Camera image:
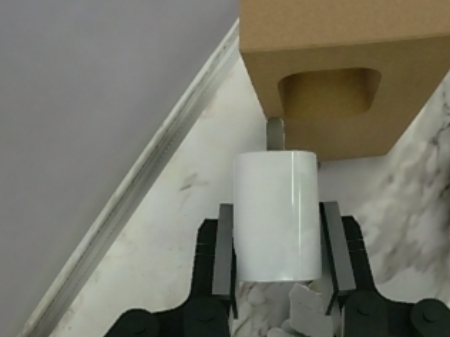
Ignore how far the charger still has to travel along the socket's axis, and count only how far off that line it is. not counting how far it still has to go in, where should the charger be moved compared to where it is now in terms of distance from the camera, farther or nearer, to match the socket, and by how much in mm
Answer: nearer, 22.1 mm

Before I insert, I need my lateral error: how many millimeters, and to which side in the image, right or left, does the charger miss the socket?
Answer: 18.9 mm, left

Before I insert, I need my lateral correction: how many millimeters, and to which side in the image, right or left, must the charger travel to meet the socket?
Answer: 18.9 mm, right
